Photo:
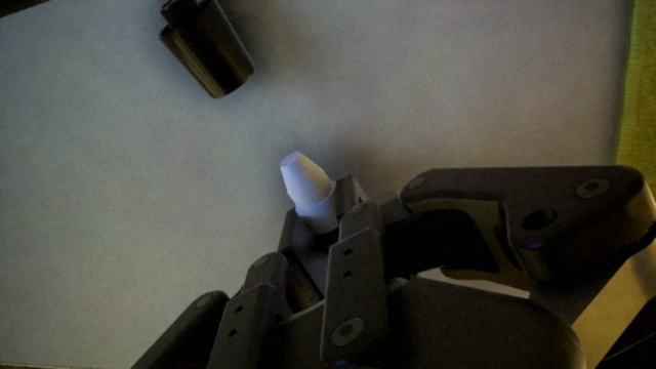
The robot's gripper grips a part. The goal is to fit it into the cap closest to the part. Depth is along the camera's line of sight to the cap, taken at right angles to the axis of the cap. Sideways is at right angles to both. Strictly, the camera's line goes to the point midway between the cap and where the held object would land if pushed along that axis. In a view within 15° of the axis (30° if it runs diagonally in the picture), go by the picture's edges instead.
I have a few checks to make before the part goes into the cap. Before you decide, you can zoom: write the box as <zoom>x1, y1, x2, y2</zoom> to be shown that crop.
<zoom>130, 40, 390, 300</zoom>
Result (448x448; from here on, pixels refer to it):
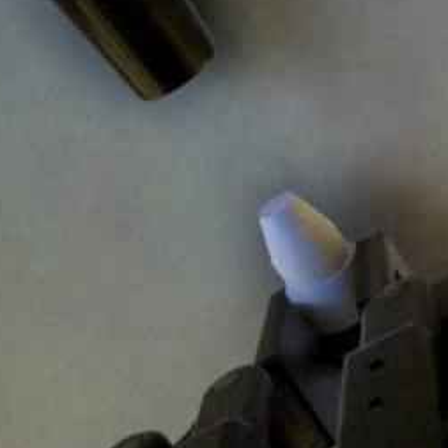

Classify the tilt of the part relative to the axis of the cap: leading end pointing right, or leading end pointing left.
Right

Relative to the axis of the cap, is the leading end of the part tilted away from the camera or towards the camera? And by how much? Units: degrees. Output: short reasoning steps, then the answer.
Leading end at (276, 205)
30 mm back along its center line: (352, 315)
If it were straight, that would be at (350, 306)
The difference has a component of 9.5 px towards the camera
At about 2.8 px/mm, that's 9.5 / 2.8 = 3.4 mm
Its back end leans asin(3.4 / 30) = 7° that way, so its leading end points away from the camera
So: 7 deg away

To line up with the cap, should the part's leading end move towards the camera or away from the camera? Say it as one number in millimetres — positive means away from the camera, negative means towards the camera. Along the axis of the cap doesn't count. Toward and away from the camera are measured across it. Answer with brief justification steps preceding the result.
Leading end at (276, 205), cap at (177, 72)
Gap along the axis ≈ 31.2 mm
Pushed straight in, it lands at (181, 76)
Its miss has a component of 5.4 px towards the camera
Scale that way ≈ 1.68 px/mm
Offset = 5.4 / 1.68 = 3.2 mm
So: +3.2

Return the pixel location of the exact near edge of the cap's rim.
(185, 82)

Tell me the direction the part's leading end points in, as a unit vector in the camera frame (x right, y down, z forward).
[-0.50, -0.75, -0.43]

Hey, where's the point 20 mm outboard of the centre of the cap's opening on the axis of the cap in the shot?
(240, 156)
